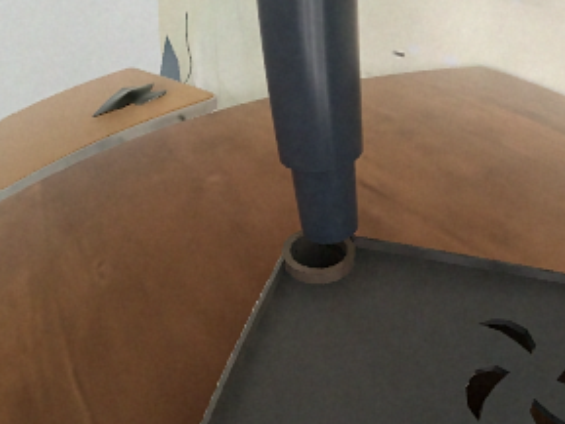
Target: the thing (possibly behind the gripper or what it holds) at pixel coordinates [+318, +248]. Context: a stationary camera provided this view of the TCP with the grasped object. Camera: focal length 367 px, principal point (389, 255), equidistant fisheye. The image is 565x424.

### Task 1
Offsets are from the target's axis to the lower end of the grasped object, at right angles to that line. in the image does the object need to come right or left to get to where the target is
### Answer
left
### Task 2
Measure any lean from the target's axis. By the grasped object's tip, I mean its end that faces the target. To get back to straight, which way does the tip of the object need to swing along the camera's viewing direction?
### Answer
Toward the camera
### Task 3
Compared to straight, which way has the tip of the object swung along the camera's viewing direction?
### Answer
Away from the camera
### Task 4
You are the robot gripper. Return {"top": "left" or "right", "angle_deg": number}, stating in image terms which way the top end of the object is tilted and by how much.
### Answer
{"top": "left", "angle_deg": 7}
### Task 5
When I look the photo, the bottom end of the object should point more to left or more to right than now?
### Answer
left
